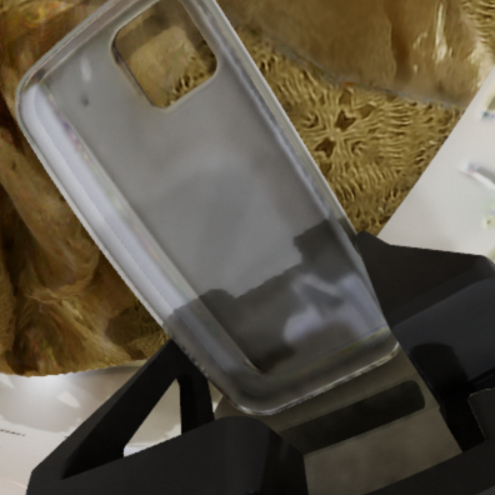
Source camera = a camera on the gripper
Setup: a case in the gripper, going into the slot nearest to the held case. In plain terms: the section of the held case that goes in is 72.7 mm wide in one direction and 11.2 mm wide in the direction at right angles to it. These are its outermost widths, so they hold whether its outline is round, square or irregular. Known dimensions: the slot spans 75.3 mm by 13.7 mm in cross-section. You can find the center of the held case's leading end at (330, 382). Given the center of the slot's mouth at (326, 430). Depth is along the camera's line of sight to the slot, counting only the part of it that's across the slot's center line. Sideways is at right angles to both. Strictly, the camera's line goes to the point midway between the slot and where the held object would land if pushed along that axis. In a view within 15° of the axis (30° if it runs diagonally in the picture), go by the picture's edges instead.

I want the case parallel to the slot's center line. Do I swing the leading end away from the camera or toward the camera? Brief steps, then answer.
If it were straight, the case would be seen about 40° from end-on
It's seen about 54° from end-on
Its tail end leans 54 - 40 = 14° away from the camera, so its leading end points toward the camera
Answer: Away

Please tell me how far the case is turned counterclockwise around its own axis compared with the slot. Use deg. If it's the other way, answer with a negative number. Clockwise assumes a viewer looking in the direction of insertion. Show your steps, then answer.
Across its leading end, its midline runs from (266, 410) to (398, 348)
Matched to the slot, that would run from (266, 410) to (398, 348)
So it's rolled about 0°
Answer: 0

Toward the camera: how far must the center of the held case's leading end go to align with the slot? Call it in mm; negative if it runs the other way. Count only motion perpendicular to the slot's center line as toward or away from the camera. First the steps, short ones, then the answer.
Leading end at (330, 382), slot at (326, 430)
Gap along the axis ≈ 7.4 mm
Pushed straight in, it lands at (337, 391)
Its miss has a component of 21.9 px away from the camera
Scale that way ≈ 2.1 px/mm
Offset = 21.9 / 2.1 = 10.4 mm
Answer: 10.4
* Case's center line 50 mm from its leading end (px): (255, 280)
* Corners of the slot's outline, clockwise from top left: (239, 445), (415, 376), (427, 406), (241, 475)
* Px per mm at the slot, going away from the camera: 2.2
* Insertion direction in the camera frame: [0.42, 0.69, 0.59]
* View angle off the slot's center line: 36°
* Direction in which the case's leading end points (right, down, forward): [0.50, 0.79, 0.36]
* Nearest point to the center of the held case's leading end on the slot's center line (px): (318, 421)
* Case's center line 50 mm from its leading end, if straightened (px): (263, 298)
